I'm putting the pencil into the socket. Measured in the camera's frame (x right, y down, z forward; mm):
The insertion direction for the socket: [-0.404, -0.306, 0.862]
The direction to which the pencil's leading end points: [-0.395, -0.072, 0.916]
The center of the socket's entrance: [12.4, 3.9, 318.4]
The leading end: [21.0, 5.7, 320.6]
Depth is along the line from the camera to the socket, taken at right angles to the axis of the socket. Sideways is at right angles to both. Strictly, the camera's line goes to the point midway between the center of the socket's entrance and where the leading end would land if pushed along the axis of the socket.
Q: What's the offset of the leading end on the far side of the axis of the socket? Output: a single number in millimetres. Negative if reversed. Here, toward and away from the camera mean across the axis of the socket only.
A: 8.1

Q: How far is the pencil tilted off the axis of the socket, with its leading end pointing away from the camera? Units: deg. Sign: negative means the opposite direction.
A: 9

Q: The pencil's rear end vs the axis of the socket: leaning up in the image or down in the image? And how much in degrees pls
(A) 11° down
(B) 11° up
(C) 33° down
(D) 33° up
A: B
